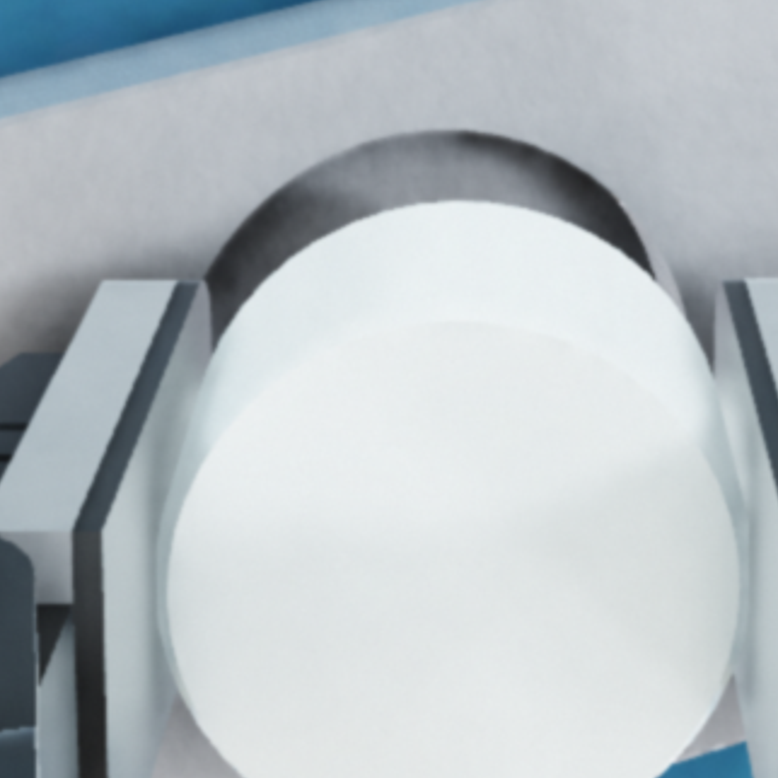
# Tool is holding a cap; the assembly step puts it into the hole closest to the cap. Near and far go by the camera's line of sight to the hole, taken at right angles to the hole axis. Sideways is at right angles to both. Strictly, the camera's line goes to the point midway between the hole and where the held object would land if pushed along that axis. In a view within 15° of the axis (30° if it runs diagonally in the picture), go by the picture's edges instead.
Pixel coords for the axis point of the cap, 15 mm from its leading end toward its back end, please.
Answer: (456, 575)
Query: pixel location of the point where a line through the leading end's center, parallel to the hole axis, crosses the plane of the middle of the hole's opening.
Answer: (437, 401)
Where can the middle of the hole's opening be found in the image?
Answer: (437, 394)
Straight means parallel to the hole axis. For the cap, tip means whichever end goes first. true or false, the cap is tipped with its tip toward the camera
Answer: true
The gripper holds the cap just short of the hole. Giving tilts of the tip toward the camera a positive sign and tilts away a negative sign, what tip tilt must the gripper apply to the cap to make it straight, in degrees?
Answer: -6°
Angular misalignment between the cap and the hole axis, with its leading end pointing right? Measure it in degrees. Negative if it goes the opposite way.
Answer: 10
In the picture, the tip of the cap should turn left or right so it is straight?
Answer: left
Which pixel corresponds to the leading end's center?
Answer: (458, 457)
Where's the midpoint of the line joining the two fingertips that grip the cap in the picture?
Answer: (462, 451)
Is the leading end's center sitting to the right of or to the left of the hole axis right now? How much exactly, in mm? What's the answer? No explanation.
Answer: left, 0.2 mm
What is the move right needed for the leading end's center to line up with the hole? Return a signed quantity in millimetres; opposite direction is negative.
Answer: 0.2
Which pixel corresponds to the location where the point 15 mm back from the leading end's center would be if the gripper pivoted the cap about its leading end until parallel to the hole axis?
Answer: (488, 536)
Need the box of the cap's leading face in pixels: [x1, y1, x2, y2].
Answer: [190, 200, 724, 705]
